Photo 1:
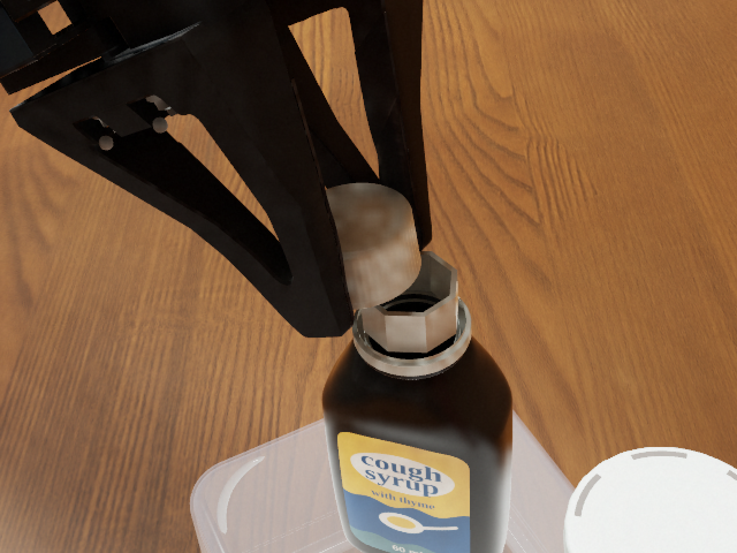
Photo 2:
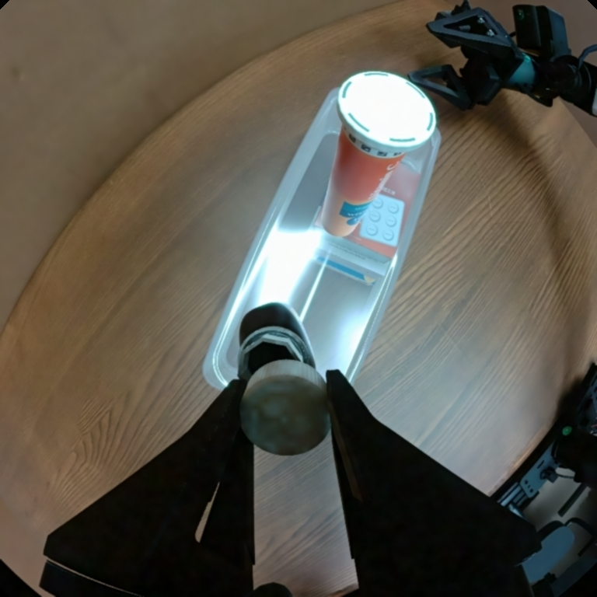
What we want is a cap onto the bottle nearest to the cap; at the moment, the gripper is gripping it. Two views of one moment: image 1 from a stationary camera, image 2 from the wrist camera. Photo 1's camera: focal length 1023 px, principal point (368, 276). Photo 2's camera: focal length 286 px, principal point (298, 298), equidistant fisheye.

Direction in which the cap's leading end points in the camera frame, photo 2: [0.01, -0.07, 1.00]
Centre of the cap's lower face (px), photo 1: (359, 269)
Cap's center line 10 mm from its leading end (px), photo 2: (286, 411)
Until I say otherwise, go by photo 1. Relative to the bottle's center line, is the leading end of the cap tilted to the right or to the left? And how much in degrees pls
4° right
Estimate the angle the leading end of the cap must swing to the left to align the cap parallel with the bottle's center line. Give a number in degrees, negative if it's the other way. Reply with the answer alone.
4
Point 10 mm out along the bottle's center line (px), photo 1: (406, 251)
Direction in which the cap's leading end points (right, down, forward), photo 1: [0.15, 0.77, 0.62]
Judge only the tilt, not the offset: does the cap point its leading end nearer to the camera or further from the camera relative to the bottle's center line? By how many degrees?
4° nearer
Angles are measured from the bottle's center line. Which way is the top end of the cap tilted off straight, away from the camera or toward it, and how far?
Away from the camera, 4 degrees
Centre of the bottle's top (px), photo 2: (269, 370)
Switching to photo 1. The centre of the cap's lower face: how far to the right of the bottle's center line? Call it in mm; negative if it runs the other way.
-12
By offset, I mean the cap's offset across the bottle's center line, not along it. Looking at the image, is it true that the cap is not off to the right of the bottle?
Yes
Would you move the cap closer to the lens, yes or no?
Yes
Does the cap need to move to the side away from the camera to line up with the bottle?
No
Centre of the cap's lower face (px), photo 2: (287, 399)
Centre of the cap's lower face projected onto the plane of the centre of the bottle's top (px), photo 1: (360, 280)
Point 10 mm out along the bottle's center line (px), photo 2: (266, 376)
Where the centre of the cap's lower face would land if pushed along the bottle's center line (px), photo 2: (287, 395)
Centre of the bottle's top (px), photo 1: (408, 282)
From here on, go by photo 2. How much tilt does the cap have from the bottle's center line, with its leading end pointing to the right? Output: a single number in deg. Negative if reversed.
-2
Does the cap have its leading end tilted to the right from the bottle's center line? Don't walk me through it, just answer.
No
